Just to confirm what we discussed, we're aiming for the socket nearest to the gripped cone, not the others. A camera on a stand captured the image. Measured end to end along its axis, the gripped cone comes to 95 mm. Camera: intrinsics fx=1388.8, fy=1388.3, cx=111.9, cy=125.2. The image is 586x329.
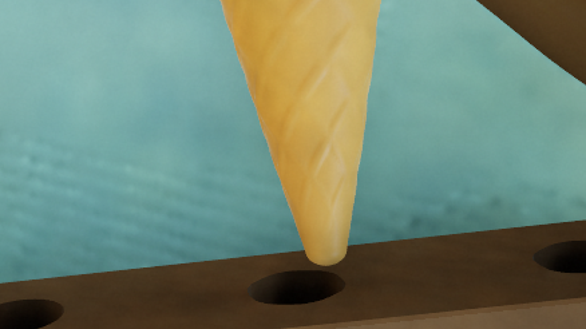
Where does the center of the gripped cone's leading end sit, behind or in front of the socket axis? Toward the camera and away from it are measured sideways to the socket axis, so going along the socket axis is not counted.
in front
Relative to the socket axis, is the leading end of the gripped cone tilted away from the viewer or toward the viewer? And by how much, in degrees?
toward, 15°
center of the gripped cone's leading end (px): (327, 265)
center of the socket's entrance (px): (295, 286)
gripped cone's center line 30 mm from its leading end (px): (307, 56)
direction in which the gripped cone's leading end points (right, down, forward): [0.09, 0.99, -0.04]
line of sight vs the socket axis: 70°
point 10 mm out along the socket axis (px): (288, 221)
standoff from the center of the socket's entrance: 4 mm
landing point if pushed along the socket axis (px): (330, 288)
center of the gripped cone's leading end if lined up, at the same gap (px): (293, 264)
